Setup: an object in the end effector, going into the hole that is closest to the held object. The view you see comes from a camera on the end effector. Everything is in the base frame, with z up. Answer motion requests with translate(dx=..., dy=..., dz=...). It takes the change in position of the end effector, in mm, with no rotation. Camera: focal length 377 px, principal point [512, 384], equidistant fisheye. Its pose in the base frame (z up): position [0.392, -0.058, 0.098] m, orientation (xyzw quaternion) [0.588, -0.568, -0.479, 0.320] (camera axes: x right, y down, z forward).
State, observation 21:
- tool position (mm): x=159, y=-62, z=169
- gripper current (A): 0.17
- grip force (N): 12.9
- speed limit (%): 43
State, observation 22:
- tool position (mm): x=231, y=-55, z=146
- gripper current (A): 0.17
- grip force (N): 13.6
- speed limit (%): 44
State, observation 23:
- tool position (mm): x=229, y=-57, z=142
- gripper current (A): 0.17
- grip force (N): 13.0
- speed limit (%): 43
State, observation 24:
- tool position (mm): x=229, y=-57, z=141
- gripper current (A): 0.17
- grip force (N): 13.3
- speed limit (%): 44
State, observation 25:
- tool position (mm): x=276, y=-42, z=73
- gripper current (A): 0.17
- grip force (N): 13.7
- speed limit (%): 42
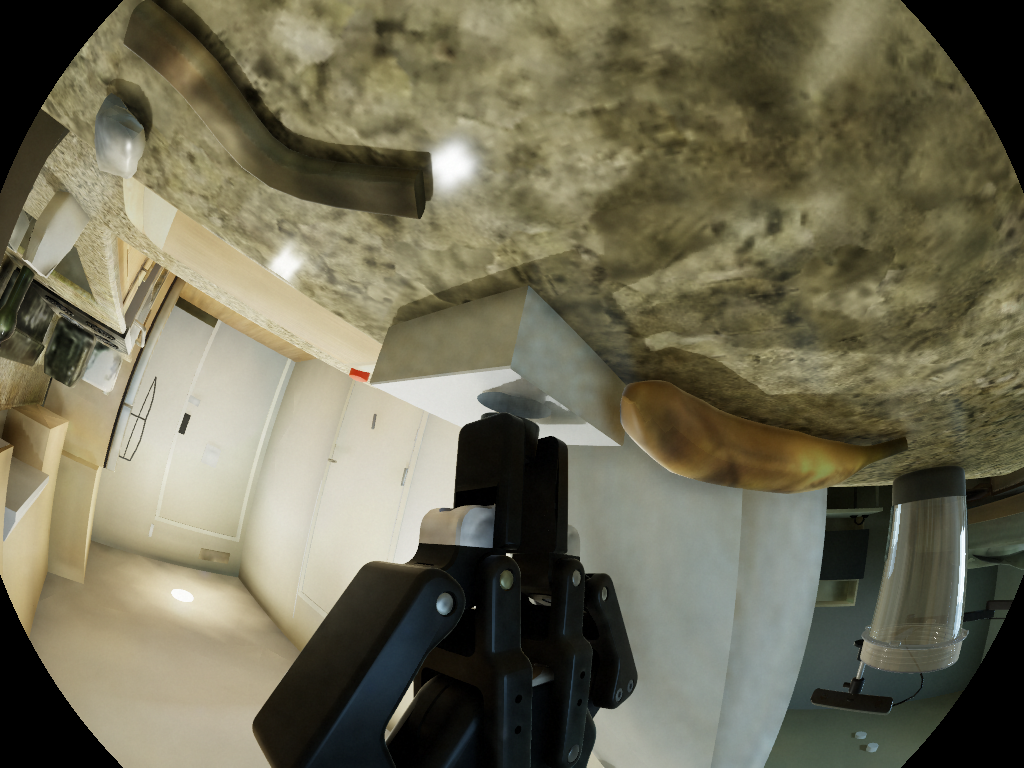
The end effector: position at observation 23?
x=229, y=-57, z=142
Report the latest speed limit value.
42%
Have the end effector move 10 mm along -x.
translate(dx=-10, dy=0, dz=0)
